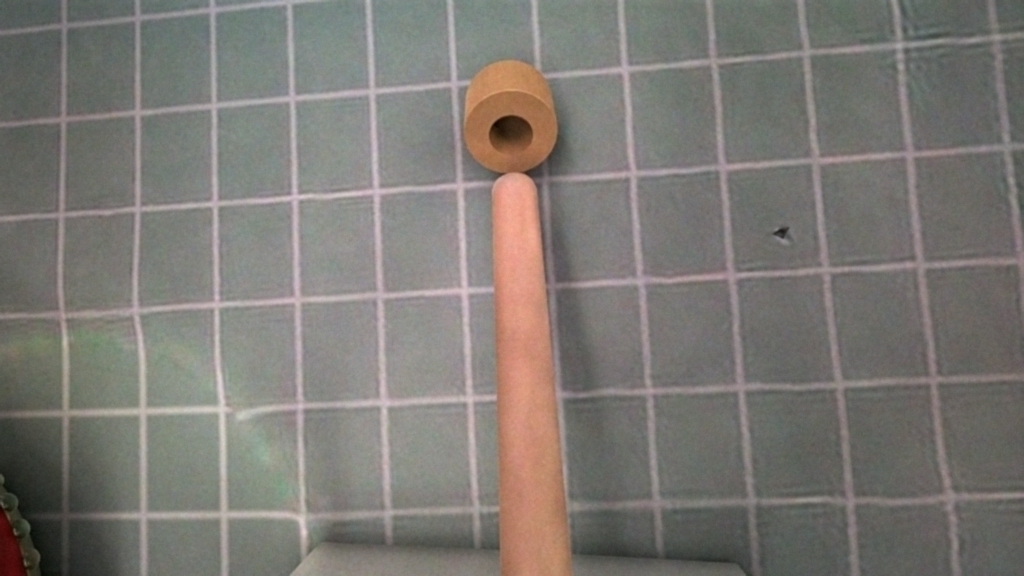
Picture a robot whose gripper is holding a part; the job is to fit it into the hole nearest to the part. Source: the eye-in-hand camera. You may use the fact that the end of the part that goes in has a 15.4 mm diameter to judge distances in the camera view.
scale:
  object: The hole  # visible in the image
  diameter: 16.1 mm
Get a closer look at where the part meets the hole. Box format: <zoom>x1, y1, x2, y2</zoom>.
<zoom>360, 50, 640, 330</zoom>
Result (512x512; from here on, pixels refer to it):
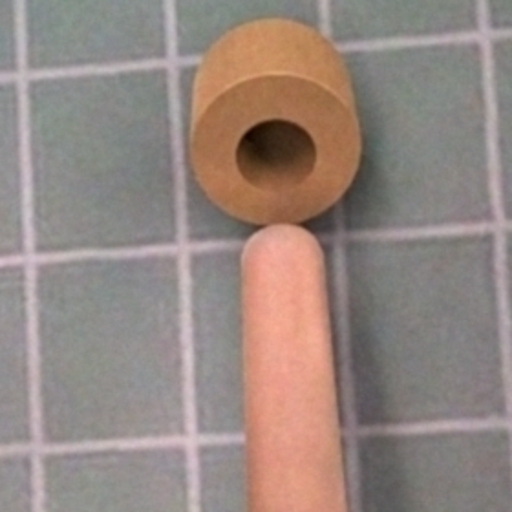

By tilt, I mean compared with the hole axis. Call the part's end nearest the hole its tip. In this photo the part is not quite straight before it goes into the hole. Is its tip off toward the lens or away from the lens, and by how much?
Toward the lens, 6°

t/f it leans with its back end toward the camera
false

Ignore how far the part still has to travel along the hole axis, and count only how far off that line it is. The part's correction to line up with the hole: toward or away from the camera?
Toward

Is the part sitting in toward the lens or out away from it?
out
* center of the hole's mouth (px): [275, 156]
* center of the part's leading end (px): [281, 244]
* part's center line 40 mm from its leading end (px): [292, 424]
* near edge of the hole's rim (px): [273, 119]
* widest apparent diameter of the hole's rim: 81 px
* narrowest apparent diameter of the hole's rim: 72 px
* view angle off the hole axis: 33°
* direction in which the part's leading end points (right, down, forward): [-0.04, -0.86, 0.50]

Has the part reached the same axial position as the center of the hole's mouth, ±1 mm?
no
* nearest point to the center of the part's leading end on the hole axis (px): [280, 219]
